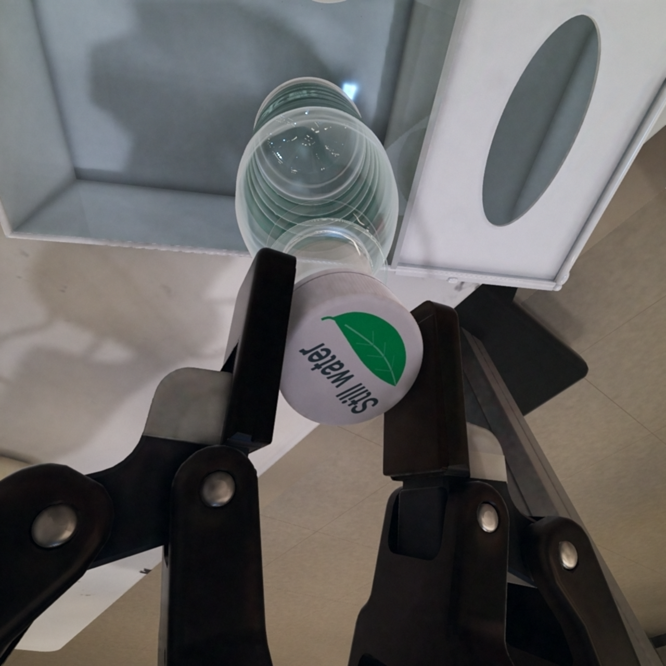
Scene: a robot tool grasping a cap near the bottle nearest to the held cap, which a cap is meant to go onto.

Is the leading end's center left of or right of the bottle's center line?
Right
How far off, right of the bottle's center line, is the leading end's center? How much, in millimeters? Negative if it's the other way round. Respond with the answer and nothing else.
0.6
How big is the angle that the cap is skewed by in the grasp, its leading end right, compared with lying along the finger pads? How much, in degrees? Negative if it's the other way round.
-1
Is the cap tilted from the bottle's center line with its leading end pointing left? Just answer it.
Yes
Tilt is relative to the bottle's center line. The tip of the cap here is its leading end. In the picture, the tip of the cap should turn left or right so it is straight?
right
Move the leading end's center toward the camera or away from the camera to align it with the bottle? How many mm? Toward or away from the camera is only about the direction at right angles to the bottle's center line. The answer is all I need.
Toward, 1.7 mm
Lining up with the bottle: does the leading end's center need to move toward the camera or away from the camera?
Toward
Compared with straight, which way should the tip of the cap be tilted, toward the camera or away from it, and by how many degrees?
Toward the camera, 11°
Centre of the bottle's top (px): [330, 312]
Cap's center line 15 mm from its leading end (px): [353, 365]
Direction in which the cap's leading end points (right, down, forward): [-0.23, -0.44, 0.87]
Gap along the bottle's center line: 6.8 mm
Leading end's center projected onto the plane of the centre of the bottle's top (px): [333, 317]
